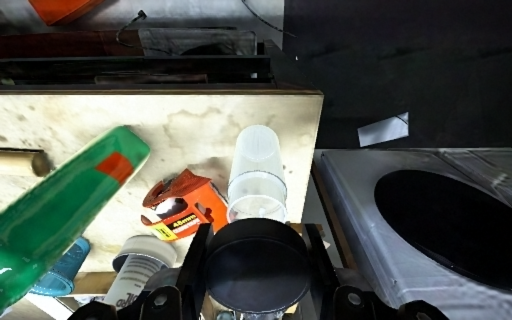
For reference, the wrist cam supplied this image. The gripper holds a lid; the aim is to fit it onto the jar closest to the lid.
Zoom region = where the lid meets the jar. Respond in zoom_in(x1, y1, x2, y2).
zoom_in(180, 130, 370, 320)
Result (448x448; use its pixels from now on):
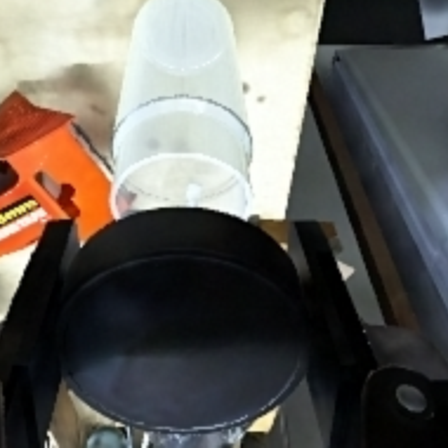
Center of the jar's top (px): (181, 204)
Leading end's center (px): (182, 301)
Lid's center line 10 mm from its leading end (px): (181, 344)
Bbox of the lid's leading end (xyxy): [63, 205, 301, 381]
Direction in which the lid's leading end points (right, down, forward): [0.01, -0.38, 0.92]
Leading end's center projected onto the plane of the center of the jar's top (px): (183, 181)

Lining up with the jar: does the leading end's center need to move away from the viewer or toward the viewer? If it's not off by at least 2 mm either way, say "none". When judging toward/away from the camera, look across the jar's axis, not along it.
Away

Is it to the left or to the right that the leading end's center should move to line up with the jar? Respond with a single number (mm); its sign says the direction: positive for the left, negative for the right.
+0.5

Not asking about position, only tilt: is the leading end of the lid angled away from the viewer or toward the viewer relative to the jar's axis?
Away

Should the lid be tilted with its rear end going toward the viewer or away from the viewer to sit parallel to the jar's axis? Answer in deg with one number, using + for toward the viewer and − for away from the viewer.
-11
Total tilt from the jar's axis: 11°
